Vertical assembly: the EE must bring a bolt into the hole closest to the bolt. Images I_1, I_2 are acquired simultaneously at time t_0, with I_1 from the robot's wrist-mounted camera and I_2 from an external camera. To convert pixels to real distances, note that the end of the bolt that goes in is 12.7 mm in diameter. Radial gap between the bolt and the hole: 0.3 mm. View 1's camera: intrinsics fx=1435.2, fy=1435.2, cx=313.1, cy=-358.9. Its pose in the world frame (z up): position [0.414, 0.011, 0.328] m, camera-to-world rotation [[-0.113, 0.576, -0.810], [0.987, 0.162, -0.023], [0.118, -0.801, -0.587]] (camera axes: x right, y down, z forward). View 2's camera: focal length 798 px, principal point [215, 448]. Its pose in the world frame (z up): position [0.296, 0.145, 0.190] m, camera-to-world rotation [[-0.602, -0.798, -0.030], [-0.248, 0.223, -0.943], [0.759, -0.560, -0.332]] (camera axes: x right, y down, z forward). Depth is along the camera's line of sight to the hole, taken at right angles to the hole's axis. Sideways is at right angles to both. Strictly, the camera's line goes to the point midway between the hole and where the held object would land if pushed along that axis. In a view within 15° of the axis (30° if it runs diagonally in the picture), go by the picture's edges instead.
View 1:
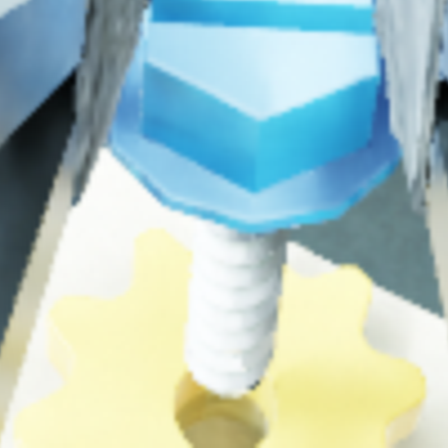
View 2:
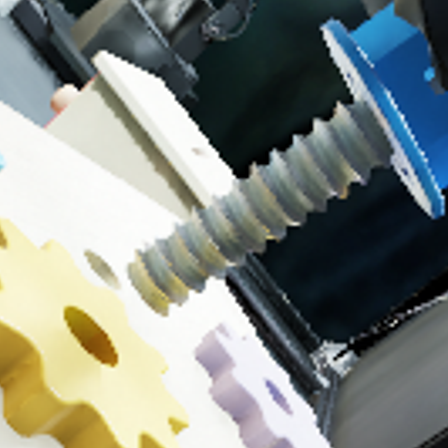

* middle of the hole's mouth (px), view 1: [225, 403]
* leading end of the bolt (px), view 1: [230, 353]
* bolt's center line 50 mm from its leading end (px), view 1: [258, 74]
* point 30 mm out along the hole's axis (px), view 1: [246, 279]
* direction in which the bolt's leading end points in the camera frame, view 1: [-0.09, 0.86, 0.51]
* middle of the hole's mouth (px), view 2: [91, 335]
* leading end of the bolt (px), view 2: [143, 292]
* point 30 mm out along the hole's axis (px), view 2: [219, 226]
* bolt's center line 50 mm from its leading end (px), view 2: [398, 116]
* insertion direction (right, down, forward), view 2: [-0.76, 0.56, 0.33]
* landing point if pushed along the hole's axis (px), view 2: [93, 336]
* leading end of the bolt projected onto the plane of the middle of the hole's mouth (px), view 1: [222, 402]
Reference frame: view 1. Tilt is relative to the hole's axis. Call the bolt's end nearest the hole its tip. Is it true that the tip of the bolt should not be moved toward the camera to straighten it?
Yes
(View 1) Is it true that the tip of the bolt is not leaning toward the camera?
No
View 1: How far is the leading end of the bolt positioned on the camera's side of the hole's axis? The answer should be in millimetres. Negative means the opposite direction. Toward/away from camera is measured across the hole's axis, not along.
-0.1
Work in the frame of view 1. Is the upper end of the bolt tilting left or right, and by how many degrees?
Left, 2.2 degrees
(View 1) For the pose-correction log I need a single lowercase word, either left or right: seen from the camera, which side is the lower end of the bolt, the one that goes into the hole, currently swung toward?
right
